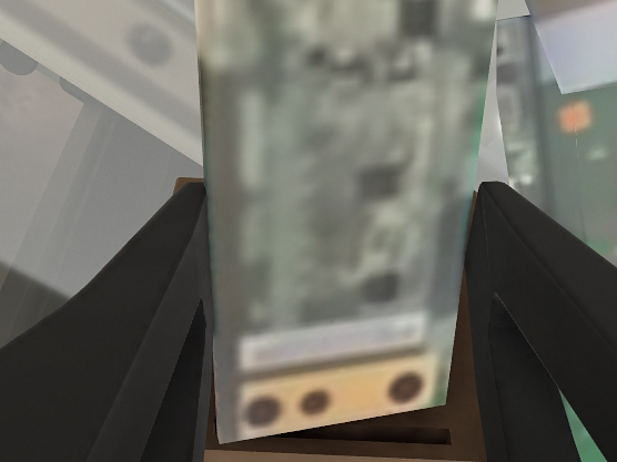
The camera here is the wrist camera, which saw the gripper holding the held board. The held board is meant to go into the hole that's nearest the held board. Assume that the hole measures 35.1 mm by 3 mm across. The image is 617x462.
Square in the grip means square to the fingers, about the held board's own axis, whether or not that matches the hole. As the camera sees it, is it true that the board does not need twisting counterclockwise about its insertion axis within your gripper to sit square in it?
Yes
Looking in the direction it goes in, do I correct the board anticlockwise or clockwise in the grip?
clockwise
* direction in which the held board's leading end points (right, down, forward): [-0.02, 0.85, 0.52]
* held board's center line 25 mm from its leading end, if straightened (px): (344, 295)
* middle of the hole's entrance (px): (331, 431)
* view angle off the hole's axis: 38 deg
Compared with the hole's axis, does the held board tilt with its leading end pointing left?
no
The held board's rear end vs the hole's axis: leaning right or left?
left
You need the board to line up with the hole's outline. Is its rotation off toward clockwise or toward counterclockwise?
It's off toward counterclockwise.
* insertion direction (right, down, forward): [-0.03, 0.75, 0.66]
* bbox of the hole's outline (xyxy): [212, 418, 451, 445]
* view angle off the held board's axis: 48 deg
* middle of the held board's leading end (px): (334, 419)
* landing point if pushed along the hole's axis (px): (333, 431)
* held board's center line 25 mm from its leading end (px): (340, 274)
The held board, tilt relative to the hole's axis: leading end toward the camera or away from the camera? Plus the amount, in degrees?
10 deg toward
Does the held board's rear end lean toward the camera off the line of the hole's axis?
no
